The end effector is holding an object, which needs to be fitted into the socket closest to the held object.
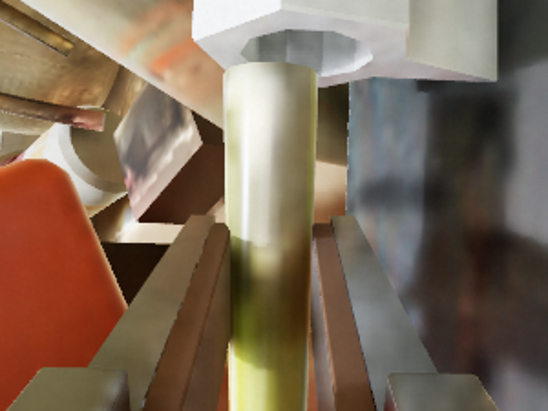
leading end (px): (270, 74)
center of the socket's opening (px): (306, 56)
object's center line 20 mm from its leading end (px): (269, 207)
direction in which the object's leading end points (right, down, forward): [0.01, -1.00, 0.03]
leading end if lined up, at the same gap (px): (305, 70)

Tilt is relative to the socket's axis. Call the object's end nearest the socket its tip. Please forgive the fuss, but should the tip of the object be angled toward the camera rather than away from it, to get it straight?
No

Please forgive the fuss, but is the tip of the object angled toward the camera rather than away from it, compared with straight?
Yes

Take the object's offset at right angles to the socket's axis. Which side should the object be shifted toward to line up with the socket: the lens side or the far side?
the lens side

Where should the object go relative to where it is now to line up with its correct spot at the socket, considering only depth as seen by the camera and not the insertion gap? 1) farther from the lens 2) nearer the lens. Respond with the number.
2

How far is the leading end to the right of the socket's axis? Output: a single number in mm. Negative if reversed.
-5.2

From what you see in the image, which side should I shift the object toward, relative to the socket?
The right

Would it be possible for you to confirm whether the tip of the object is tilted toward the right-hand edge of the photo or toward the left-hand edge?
It is tilted toward the left-hand edge.

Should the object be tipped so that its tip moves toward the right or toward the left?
Its tip should move toward the right.
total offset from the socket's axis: 5.8 mm
